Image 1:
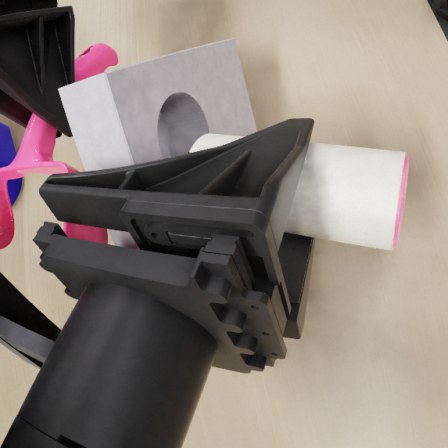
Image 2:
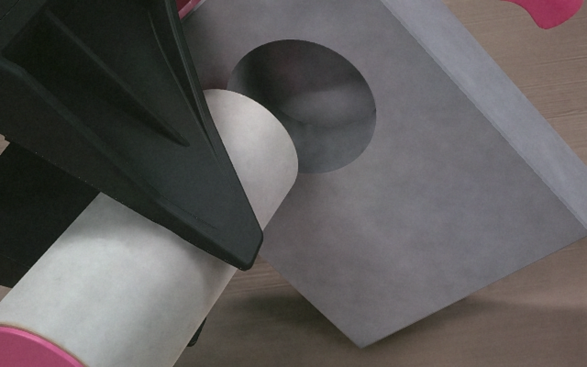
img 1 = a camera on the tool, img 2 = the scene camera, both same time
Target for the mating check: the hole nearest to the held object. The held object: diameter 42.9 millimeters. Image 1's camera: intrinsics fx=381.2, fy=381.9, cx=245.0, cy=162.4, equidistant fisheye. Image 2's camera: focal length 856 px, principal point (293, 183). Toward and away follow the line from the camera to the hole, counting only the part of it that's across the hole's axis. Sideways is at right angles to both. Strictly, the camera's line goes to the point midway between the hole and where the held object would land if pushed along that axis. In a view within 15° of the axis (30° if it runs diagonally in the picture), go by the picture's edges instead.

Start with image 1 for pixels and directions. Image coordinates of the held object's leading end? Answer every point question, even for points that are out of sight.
(204, 174)

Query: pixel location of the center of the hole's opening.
(186, 136)

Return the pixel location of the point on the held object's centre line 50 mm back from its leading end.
(295, 187)

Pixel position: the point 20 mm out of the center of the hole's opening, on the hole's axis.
(218, 132)

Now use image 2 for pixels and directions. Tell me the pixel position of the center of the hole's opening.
(299, 109)

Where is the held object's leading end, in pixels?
(237, 145)

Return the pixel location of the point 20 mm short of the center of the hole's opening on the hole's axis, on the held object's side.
(283, 144)

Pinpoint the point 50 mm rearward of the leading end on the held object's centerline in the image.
(155, 249)

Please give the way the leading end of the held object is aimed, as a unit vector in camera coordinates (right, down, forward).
[0.40, -0.60, 0.69]

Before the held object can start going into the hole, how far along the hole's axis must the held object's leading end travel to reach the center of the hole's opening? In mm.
8.6 mm

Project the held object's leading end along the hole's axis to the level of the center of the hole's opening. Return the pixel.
(244, 131)

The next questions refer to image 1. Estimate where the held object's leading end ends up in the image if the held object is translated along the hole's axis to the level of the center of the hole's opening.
(191, 175)

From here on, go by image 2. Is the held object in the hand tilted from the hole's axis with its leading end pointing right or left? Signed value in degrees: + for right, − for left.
+7.0

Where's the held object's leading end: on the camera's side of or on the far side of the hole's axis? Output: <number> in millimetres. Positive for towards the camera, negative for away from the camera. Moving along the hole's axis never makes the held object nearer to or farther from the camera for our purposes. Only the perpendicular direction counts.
-16.9

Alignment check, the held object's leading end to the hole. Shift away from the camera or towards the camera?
towards

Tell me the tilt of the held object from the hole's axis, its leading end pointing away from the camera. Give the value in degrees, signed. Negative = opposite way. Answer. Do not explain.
-7.8

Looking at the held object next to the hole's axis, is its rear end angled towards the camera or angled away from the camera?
away

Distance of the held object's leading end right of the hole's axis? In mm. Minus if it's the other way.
-12.4

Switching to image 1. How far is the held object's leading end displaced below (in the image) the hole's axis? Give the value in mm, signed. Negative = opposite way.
+20.9

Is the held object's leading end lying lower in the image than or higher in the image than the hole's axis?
lower
